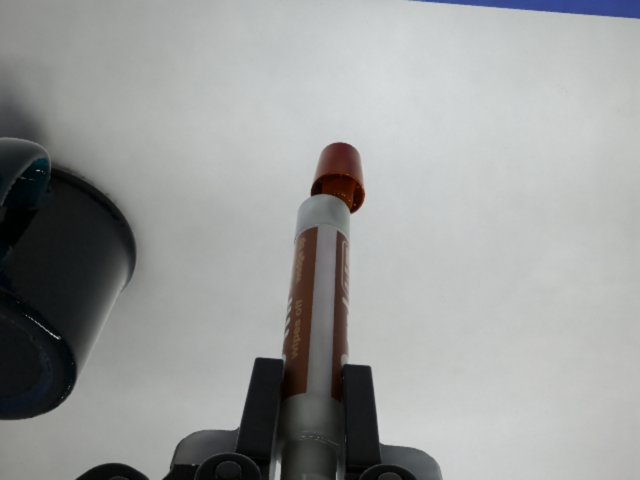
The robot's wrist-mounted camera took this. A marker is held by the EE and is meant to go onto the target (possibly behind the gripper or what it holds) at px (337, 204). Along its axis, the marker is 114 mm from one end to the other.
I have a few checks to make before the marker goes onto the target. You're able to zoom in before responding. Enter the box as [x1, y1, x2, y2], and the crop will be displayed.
[260, 190, 400, 330]
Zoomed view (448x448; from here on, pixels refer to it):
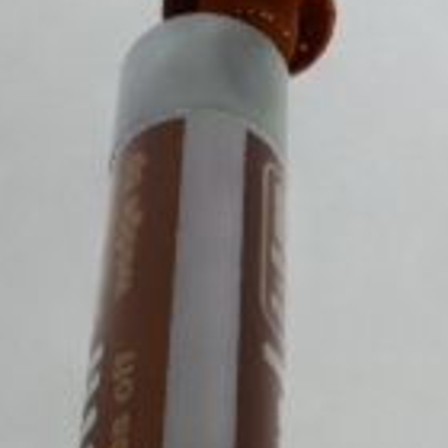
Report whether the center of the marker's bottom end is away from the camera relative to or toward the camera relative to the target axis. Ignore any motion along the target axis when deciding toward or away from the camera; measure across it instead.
away
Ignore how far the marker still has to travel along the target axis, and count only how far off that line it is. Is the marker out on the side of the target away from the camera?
Yes
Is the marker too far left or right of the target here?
left
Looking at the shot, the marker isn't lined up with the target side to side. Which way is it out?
Left
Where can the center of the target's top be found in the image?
[246, 45]
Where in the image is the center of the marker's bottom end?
[204, 83]
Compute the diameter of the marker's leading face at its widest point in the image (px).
171 px
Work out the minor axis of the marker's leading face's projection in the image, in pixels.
138 px
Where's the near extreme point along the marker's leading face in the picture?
[208, 12]
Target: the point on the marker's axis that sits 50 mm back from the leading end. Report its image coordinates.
[183, 426]
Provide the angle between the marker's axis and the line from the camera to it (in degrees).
36 deg
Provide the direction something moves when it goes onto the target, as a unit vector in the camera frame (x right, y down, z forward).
[0.05, -0.60, 0.80]
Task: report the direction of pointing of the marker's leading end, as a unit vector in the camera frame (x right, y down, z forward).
[0.04, -0.61, 0.79]
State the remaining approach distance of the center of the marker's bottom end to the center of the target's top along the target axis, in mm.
2.5 mm
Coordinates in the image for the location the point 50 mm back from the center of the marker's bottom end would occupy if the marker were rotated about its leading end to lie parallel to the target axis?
[176, 423]
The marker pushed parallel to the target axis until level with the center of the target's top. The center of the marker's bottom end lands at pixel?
[205, 69]
